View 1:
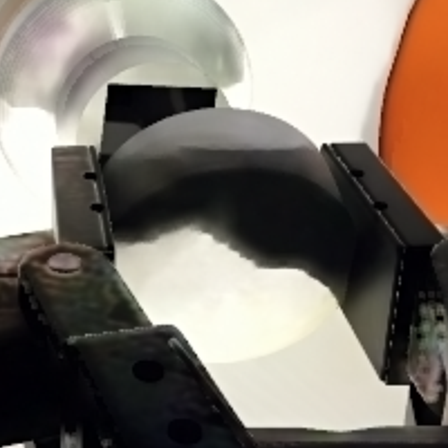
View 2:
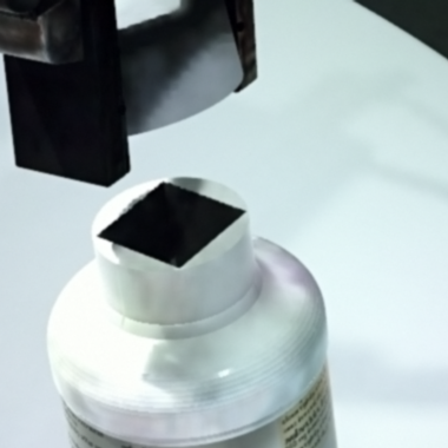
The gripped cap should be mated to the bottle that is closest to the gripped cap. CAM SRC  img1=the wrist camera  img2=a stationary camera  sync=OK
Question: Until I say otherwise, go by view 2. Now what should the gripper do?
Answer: Swing the gripped cap's tail end 7° right and 15° closer to the camera, pivoting on its leading end. Then guide it straight on.
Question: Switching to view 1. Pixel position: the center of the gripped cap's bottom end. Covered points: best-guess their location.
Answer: (209, 209)
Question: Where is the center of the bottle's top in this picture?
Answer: (155, 140)
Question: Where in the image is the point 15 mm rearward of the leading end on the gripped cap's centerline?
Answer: (226, 271)
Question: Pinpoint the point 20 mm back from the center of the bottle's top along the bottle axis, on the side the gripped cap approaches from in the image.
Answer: (187, 180)
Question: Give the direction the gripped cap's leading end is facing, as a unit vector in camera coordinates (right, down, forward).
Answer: [0.01, -0.54, 0.84]
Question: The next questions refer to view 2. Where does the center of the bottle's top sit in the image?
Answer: (170, 223)
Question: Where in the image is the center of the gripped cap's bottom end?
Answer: (142, 99)
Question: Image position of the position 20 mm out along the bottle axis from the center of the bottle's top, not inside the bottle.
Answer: (157, 138)
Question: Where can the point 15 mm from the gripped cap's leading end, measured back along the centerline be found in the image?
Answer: (121, 24)
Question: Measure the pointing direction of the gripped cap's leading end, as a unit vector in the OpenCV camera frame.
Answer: [0.25, 0.89, 0.39]
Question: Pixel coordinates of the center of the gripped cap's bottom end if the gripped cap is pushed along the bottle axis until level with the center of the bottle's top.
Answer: (161, 224)
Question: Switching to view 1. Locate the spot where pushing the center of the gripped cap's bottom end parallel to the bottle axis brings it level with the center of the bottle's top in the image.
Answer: (160, 147)
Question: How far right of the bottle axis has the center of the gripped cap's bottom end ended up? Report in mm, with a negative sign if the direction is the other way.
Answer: 1.0
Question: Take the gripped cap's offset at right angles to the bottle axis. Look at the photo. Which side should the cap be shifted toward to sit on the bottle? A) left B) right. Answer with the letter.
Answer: A
